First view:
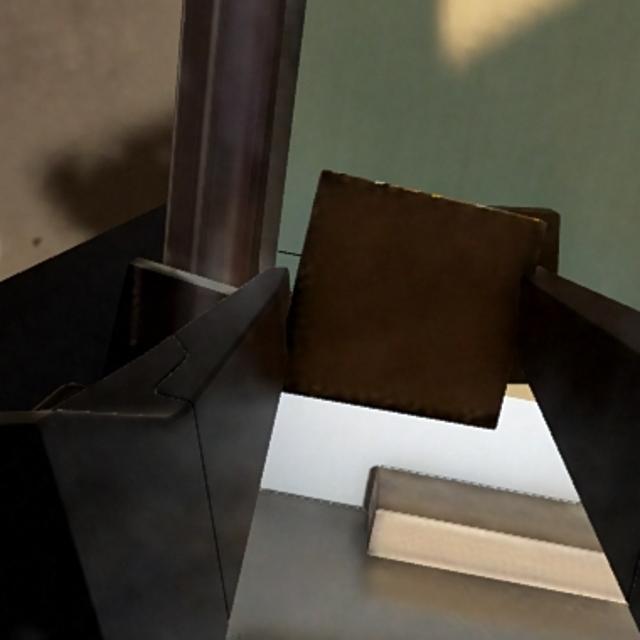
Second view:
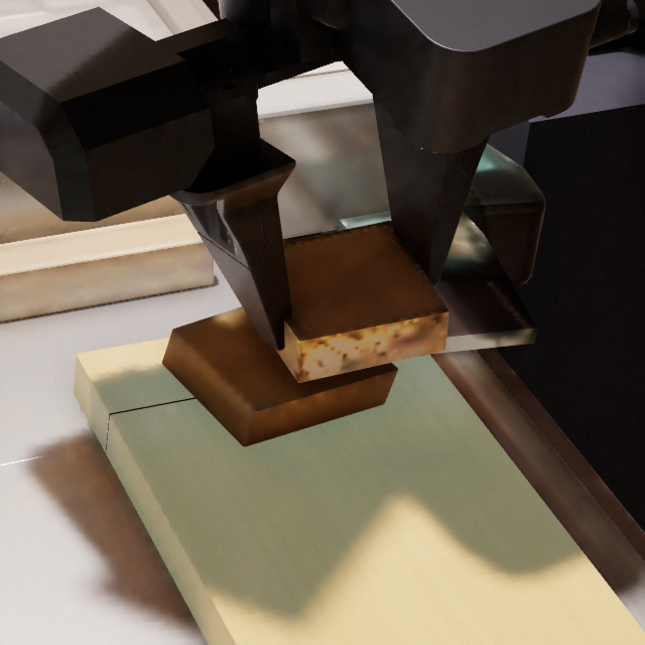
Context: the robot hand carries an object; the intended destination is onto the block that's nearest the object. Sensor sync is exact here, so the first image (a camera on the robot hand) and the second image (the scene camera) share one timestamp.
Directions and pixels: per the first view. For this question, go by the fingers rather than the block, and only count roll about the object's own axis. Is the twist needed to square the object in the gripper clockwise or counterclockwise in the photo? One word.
counterclockwise

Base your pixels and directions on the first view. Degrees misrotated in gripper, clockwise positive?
+15°

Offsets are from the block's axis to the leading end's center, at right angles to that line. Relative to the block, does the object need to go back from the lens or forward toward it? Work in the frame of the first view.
Back from the lens, 8.2 mm.

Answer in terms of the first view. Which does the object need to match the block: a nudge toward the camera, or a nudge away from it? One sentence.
It needs a nudge away from the camera.

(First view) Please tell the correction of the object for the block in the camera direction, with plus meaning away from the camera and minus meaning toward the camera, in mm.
+8.2 mm

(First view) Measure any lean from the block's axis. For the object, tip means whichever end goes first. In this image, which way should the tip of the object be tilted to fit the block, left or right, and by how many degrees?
Right, 4 degrees

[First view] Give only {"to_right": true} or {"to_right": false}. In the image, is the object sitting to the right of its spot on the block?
{"to_right": false}

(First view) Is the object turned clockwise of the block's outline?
Yes.

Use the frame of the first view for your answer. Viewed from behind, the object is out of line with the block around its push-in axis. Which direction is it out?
Clockwise

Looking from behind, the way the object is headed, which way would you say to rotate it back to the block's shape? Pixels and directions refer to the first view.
Counterclockwise.

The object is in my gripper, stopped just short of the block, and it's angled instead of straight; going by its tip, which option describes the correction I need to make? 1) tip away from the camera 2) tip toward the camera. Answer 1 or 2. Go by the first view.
1

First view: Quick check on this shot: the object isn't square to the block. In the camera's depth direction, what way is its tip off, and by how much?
Toward the camera, 2°
